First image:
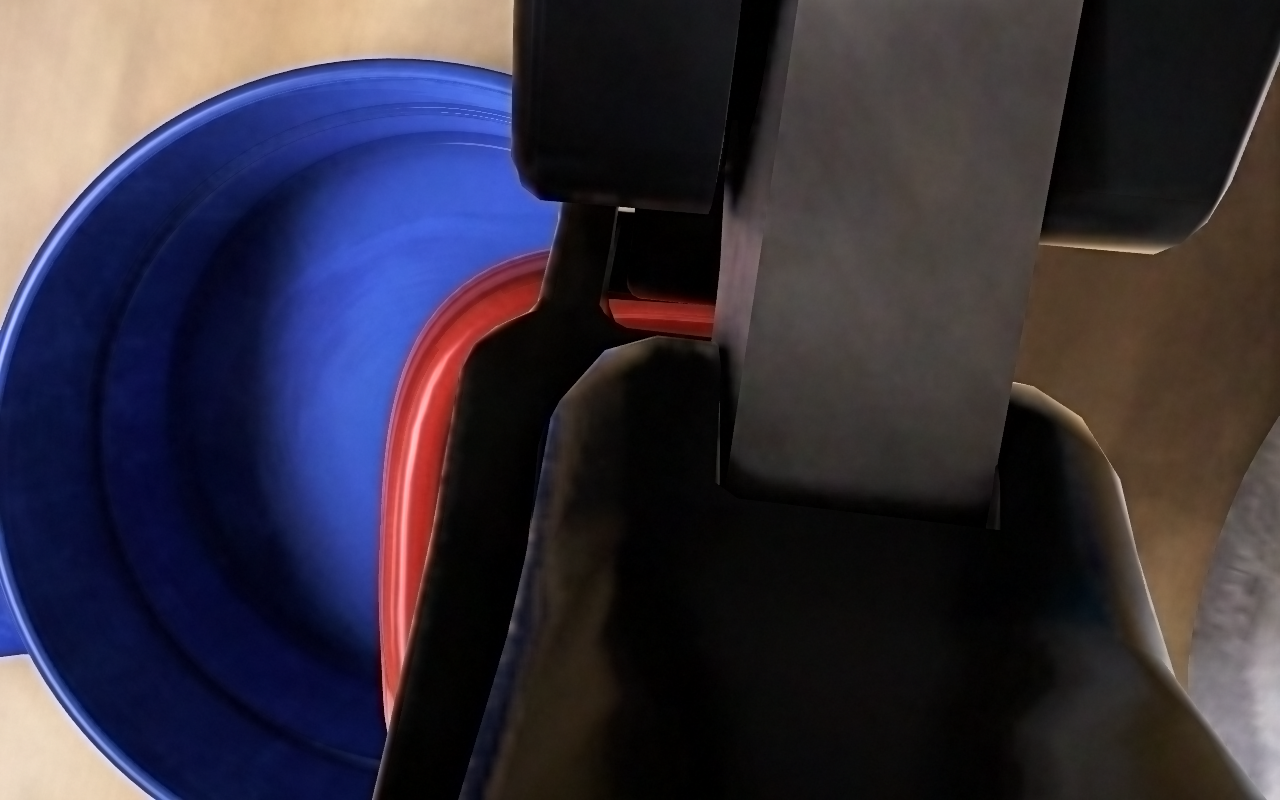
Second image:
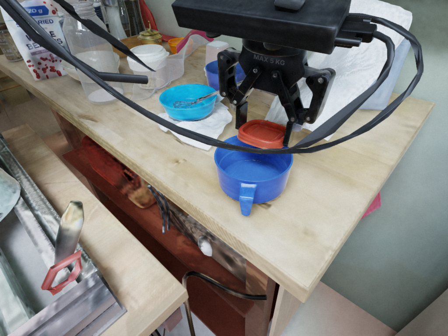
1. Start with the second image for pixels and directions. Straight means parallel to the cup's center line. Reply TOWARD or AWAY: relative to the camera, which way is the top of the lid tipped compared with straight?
AWAY
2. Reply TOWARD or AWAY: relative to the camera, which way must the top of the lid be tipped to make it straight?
TOWARD
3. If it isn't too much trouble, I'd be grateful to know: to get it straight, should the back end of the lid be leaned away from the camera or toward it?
Toward
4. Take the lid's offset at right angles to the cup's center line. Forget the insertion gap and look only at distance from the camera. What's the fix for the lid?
Move it toward the camera.
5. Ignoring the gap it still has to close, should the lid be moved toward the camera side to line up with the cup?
Yes
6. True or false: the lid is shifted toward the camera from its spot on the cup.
False
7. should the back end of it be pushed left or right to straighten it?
left
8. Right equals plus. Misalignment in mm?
13.7 mm
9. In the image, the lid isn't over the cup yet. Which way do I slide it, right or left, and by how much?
Left, 13.7 mm
